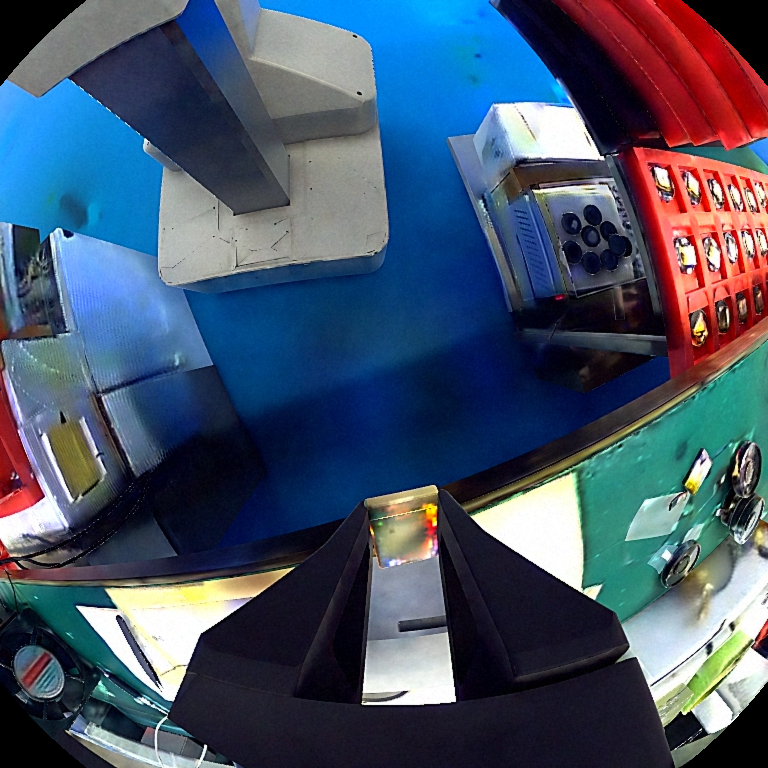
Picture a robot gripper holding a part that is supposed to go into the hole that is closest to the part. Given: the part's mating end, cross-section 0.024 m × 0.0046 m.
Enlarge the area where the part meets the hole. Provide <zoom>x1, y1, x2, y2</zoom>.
<zoom>290, 460, 510, 680</zoom>
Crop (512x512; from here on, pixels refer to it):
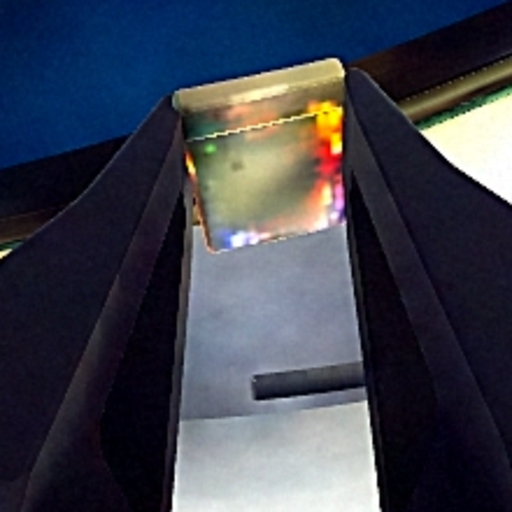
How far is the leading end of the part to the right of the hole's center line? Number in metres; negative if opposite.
-0.0049
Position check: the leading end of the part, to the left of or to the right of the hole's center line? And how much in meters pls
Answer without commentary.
Left, 0.0049 m
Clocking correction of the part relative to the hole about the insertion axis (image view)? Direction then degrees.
CW 8 deg
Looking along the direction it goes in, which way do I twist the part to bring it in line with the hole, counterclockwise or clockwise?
Twist it 8° clockwise.
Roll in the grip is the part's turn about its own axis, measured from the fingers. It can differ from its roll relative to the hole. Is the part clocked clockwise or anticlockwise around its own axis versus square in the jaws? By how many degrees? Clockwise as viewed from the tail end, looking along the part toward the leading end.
Anticlockwise, 11°
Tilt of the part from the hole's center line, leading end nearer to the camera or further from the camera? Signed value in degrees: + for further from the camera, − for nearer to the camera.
12
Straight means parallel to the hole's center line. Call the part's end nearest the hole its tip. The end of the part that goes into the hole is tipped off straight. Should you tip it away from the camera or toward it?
toward
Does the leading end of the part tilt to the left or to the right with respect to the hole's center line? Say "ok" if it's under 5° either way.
ok
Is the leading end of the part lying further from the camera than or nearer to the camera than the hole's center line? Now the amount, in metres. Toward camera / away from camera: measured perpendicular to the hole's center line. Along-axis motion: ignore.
Further, 0.0161 m
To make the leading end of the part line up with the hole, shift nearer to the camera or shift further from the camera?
Nearer
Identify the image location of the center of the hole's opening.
[328, 378]
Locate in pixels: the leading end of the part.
[279, 231]
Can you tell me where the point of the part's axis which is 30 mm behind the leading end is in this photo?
[260, 100]
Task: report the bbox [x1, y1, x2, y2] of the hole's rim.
[249, 353, 409, 401]
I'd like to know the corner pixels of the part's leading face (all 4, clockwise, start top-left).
[205, 235], [346, 204], [353, 224], [209, 256]
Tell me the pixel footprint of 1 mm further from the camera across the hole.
4.4
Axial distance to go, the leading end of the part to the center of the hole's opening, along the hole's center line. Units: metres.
0.0213 m
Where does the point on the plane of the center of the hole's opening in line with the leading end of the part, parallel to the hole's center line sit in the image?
[291, 317]
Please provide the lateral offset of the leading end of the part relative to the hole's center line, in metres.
0.0168 m
